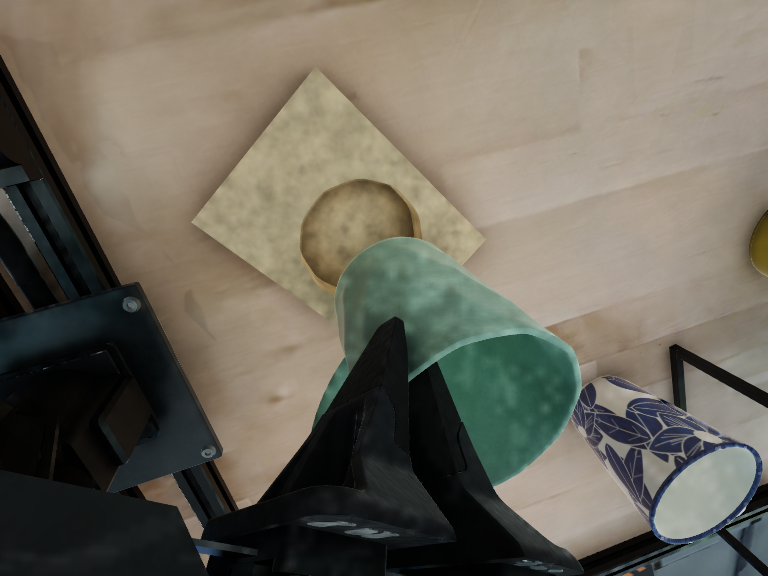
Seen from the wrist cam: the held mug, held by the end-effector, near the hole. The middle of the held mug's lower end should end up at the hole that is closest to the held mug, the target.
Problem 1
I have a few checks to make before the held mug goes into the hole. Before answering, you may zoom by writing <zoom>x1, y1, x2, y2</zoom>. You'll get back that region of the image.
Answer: <zoom>190, 110, 610, 530</zoom>
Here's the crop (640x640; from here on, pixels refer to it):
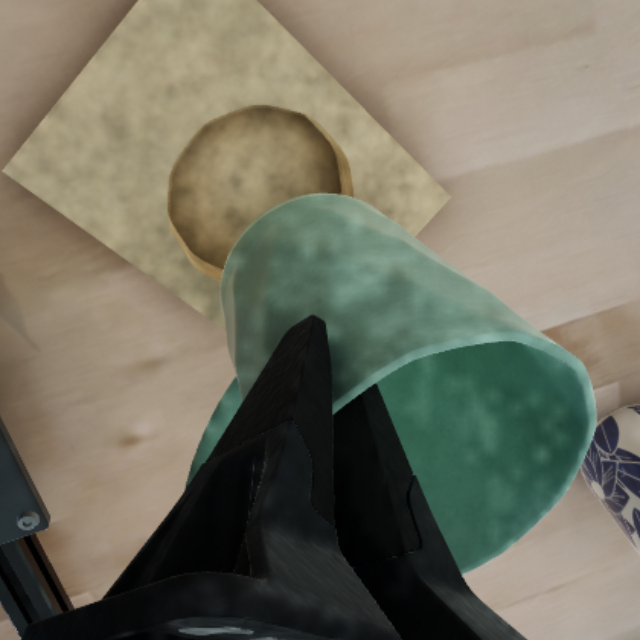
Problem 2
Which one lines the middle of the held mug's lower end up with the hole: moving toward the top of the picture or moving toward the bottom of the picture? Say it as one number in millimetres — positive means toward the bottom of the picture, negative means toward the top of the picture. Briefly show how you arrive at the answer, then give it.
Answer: Leading end at [310, 278], hole at [263, 202]
Gap along the axis ≈ 19.8 mm
Pushed straight in, it lands at [299, 260]
Its miss has a component of 60.0 px toward the bottom of the picture
Scale that way ≈ 2.44 px/mm
Offset = 60.0 / 2.44 = 24.6 mm
Answer: -24.6
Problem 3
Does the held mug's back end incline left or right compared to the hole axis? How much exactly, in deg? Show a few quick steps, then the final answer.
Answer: Leading end at [310, 278]
50 mm back along its center line: [361, 357]
If it were straight, that would be at [350, 337]
The difference has a component of 12.5 px right
At about 3.18 px/mm, that's 12.5 / 3.18 = 3.9 mm
Its back end leans asin(3.9 / 50) = 4° that way, so its leading end points left
Answer: right, 4°
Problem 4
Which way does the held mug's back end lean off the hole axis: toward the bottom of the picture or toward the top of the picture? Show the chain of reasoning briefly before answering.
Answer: Leading end at [310, 278]
50 mm back along its center line: [361, 357]
If it were straight, that would be at [350, 337]
The difference has a component of 22.9 px toward the bottom of the picture
At about 2.96 px/mm, that's 22.9 / 2.96 = 7.7 mm
Its back end leans asin(7.7 / 50) = 9° that way, so its leading end points toward the top of the picture
Answer: down
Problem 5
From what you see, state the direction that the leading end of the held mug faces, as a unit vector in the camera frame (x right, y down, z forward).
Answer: [-0.29, -0.48, 0.83]
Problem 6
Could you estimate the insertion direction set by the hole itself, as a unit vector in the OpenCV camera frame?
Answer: [-0.22, -0.34, 0.91]
